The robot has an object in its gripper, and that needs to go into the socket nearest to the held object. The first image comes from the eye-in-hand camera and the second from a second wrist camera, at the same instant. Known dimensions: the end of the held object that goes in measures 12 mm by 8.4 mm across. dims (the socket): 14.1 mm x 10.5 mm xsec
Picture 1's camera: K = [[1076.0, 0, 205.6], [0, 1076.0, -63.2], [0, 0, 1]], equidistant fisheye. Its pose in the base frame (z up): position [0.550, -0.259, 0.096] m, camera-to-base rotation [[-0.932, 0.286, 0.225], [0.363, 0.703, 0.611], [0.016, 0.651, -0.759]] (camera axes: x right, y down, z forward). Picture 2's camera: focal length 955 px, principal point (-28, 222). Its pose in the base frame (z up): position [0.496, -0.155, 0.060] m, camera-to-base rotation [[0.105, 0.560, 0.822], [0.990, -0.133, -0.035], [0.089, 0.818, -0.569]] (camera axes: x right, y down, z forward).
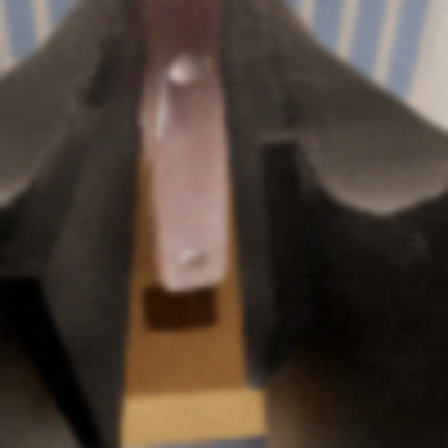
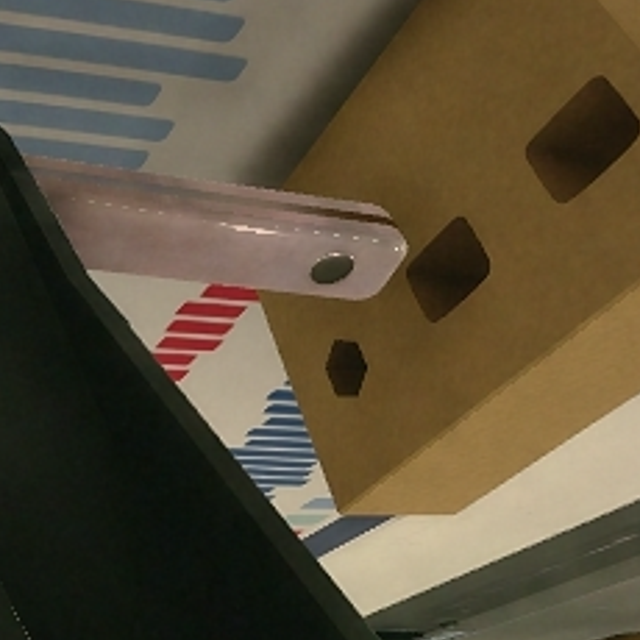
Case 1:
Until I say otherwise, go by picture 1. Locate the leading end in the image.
(190, 276)
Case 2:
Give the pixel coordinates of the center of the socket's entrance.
(180, 306)
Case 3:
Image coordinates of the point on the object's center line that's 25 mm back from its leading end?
(187, 190)
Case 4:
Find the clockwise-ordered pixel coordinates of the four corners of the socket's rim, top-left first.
(141, 285), (215, 279), (221, 327), (144, 333)
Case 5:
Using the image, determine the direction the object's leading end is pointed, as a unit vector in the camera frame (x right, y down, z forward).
[0.01, 0.79, 0.61]
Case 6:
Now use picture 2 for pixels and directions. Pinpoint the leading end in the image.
(392, 256)
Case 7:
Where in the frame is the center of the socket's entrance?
(446, 270)
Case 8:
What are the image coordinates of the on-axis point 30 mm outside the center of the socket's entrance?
(260, 254)
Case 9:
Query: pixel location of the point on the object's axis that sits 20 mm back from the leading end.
(261, 239)
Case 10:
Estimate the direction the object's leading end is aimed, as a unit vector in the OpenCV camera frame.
[0.97, 0.12, 0.23]
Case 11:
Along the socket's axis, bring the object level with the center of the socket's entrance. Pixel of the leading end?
(454, 261)
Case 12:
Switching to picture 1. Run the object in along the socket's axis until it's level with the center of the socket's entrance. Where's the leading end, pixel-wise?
(190, 305)
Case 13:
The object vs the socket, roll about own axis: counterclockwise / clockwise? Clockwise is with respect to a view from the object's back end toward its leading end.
Counterclockwise
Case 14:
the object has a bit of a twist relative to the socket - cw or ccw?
ccw
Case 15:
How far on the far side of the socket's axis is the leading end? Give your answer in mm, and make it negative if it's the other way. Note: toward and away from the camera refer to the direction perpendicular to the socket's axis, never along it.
0.3
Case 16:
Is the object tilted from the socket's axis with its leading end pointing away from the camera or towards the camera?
Towards
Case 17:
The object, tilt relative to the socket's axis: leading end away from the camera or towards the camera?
Towards
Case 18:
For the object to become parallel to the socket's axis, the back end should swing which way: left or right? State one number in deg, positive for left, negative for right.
-1
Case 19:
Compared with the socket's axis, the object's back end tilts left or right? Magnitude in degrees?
1° left
